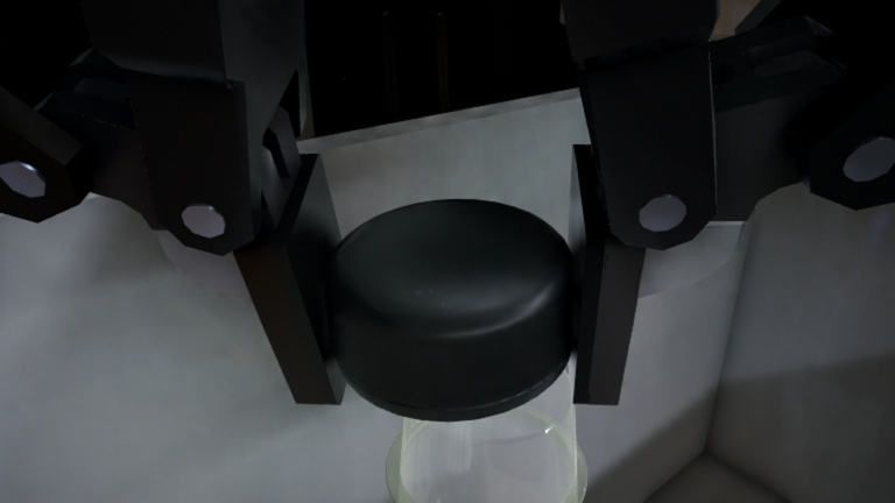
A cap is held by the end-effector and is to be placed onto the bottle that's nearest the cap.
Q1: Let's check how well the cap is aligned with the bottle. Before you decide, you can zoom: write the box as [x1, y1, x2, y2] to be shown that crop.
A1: [220, 113, 610, 503]
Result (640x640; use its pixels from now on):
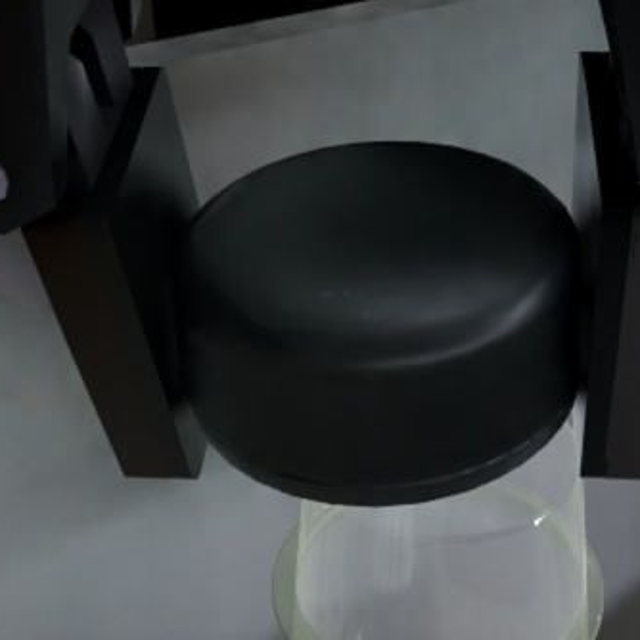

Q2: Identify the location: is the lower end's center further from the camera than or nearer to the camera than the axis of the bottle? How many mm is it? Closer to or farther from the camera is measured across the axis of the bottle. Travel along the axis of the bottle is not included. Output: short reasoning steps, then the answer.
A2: Lower end at [382, 360], bottle at [443, 443]
Gap along the axis ≈ 14.1 mm
Pushed straight on, it lands at [384, 471]
Its miss has a component of 29.2 px nearer to the camera
Scale that way ≈ 5.77 px/mm
Offset = 29.2 / 5.77 = 5.1 mm
Answer: 5.1 mm nearer

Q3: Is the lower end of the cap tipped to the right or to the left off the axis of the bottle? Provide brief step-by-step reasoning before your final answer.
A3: Lower end at [382, 360]
10 mm back along its center line: [376, 281]
If it were straight, that would be at [381, 274]
The difference has a component of 5.0 px to the left
At about 10.31 px/mm, that's 5.0 / 10.31 = 0.5 mm
Its back end leans asin(0.5 / 10) = 3° that way, so its lower end points to the right
Answer: right

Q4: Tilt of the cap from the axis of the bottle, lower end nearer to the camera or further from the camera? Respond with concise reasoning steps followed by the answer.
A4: Lower end at [382, 360]
10 mm back along its center line: [376, 281]
If it were straight, that would be at [381, 274]
The difference has a component of 6.0 px nearer to the camera
At about 4.92 px/mm, that's 6.0 / 4.92 = 1.2 mm
Its back end leans asin(1.2 / 10) = 7° that way, so its lower end points further from the camera
Answer: further

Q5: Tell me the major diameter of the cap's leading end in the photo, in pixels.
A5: 395

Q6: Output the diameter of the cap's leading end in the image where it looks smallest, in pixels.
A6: 256

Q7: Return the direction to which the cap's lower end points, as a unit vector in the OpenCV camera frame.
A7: [0.07, 0.84, 0.54]
